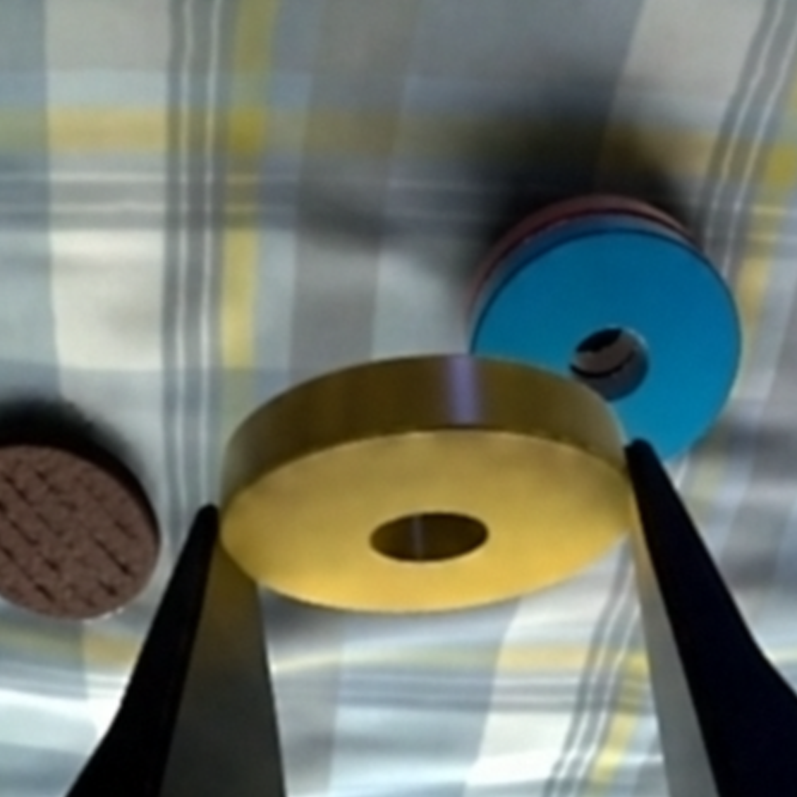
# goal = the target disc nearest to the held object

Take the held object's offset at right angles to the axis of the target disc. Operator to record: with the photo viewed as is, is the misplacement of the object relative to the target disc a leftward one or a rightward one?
Leftward
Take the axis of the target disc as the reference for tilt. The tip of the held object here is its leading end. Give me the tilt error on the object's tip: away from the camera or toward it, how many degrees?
Toward the camera, 27.2°
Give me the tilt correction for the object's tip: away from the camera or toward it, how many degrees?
Away from the camera, 27.2°
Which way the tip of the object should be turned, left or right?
It should be turned to the left.
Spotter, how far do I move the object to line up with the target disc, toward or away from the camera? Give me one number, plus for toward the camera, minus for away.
-17.7 mm
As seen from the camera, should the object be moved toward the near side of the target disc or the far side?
far
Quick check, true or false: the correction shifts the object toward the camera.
False
